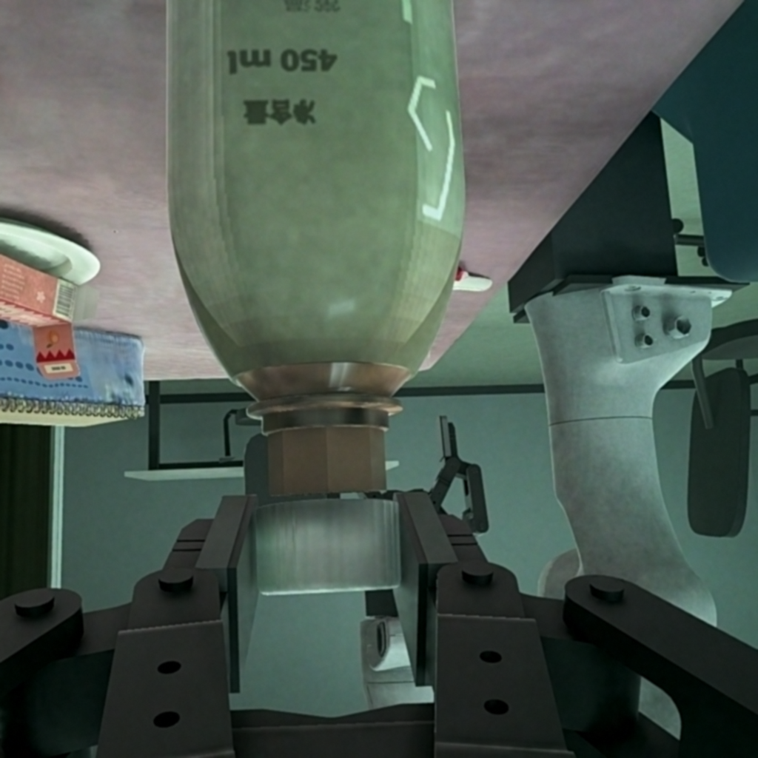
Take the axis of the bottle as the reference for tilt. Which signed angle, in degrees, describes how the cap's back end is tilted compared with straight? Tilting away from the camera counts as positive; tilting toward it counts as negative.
-6°

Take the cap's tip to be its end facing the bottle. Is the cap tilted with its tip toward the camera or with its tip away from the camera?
It's tilted 6° with its tip away from the camera.

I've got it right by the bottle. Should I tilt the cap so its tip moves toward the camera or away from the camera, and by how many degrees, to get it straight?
Tip toward the camera, 6°
